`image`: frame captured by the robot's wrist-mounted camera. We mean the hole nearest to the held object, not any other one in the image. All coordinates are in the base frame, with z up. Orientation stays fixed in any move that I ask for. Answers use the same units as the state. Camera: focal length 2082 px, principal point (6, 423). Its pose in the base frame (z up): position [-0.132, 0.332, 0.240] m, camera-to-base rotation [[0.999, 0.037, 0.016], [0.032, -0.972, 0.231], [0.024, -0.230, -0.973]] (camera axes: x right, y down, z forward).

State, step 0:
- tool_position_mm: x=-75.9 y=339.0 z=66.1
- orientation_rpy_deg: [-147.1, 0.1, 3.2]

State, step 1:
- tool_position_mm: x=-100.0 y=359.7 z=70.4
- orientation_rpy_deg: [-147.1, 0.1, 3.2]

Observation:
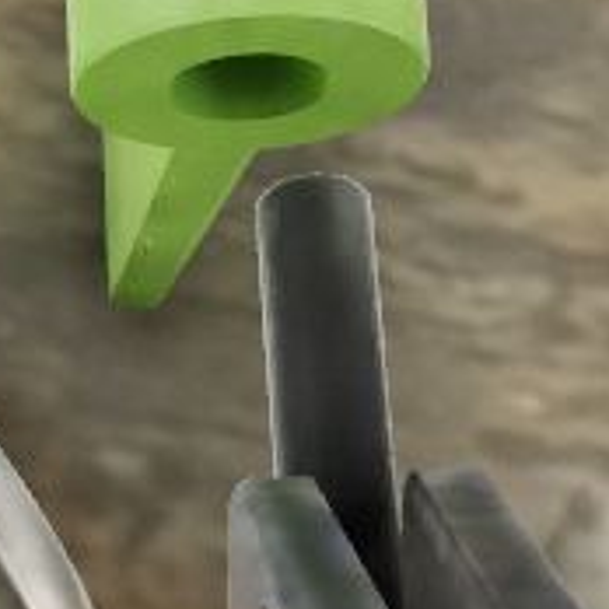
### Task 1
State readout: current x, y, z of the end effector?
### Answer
x=-100.0 y=359.7 z=70.4
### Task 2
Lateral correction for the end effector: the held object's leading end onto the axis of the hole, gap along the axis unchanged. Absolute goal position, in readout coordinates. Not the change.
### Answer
x=-105.3 y=359.4 z=72.1
